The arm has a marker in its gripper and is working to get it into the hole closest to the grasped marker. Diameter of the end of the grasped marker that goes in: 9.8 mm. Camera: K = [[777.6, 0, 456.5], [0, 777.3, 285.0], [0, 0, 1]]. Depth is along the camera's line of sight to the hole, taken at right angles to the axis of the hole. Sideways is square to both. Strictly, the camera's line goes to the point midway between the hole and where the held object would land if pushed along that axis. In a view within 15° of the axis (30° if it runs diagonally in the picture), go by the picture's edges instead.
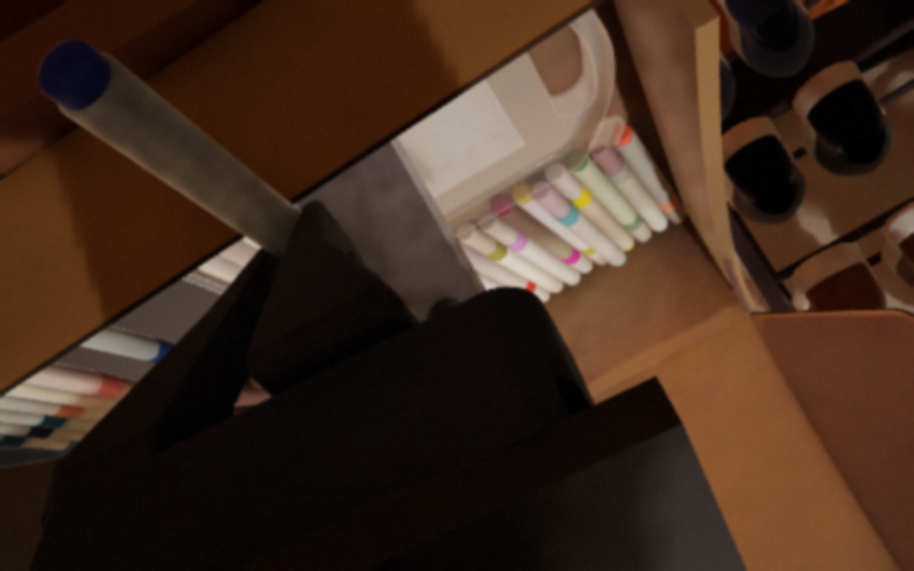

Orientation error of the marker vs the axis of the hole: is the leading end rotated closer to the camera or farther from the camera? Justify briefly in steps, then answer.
If it were straight, the marker would be seen about 28° from end-on
It's seen about 27° from end-on
Its back end leans 28 - 27 = 1° closer to the camera, so its leading end points farther from the camera
Answer: farther

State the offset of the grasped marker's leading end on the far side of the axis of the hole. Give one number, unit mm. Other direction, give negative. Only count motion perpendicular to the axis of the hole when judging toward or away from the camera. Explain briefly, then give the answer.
Leading end at [399, 317], hole at [448, 321]
Gap along the axis ≈ 20.1 mm
Pushed straight in, it lands at [427, 331]
Its miss has a component of 13.5 px farther from the camera
Scale that way ≈ 2.95 px/mm
Offset = 13.5 / 2.95 = 4.6 mm
Answer: 4.6

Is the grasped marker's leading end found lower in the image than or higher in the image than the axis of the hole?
lower

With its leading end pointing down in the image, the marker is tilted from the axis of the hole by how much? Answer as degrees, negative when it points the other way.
4
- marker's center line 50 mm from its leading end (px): [319, 257]
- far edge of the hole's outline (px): [428, 310]
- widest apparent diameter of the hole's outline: 50 px
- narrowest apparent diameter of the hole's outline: 45 px
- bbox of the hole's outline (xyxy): [425, 297, 472, 345]
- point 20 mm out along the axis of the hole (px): [422, 306]
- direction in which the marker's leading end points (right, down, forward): [0.29, 0.31, 0.91]
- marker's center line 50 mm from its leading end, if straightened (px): [305, 270]
